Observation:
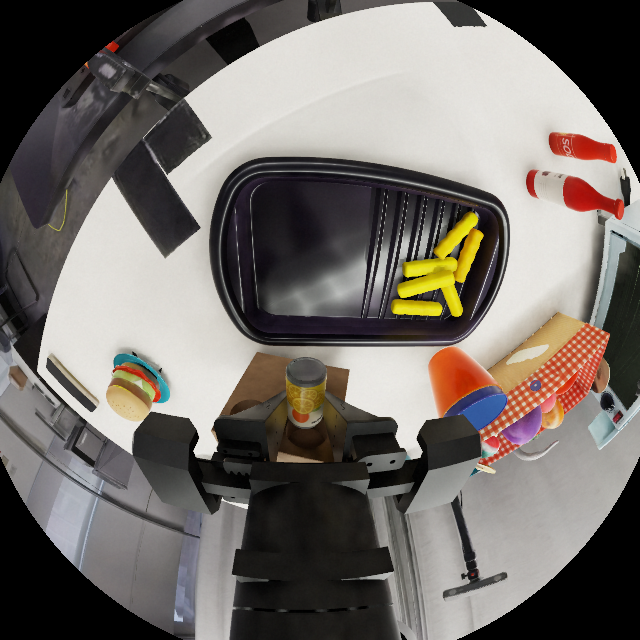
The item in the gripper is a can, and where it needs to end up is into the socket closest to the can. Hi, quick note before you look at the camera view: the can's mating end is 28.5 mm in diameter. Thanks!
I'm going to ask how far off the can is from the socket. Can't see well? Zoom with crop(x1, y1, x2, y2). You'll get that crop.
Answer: crop(240, 320, 360, 440)
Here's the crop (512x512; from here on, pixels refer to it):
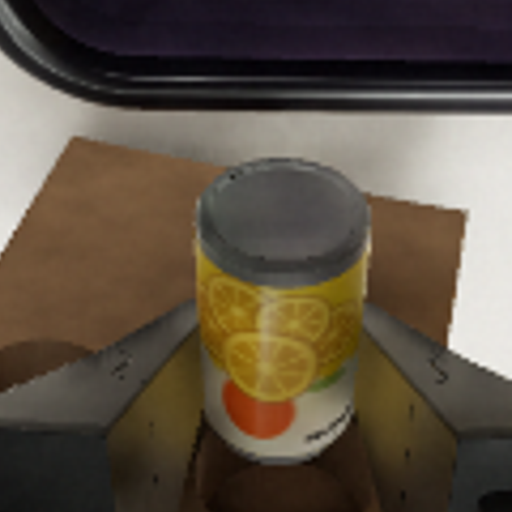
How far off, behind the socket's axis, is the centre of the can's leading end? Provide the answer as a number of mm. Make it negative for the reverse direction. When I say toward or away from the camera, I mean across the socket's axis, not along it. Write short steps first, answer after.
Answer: Leading end at (277, 418), socket at (286, 468)
Gap along the axis ≈ 1.6 mm
Pushed straight in, it lands at (277, 422)
Its miss has a component of 46.0 px away from the viewer
Scale that way ≈ 4.38 px/mm
Offset = 46.0 / 4.38 = 10.5 mm
Answer: 10.5
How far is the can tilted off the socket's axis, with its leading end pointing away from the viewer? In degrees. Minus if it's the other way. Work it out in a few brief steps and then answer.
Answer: Leading end at (277, 418)
50 mm back along its center line: (283, 223)
If it were straight, that would be at (284, 242)
The difference has a component of 20.6 px away from the viewer
At about 4.56 px/mm, that's 20.6 / 4.56 = 4.5 mm
Its tail end leans asin(4.5 / 50) = 5° that way, so its leading end points toward the viewer
Answer: -5
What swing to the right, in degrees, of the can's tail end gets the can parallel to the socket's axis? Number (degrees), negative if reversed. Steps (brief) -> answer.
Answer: Leading end at (277, 418)
50 mm back along its center line: (283, 223)
If it were straight, that would be at (284, 242)
The difference has a component of 2.1 px to the left
At about 6.35 px/mm, that's 2.1 / 6.35 = 0.3 mm
Its tail end leans asin(0.3 / 50) = 0° that way
Answer: 0
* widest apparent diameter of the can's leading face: 125 px
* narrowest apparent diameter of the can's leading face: 96 px
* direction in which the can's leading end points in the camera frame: [-0.06, 0.88, 0.47]
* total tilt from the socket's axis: 5 degrees
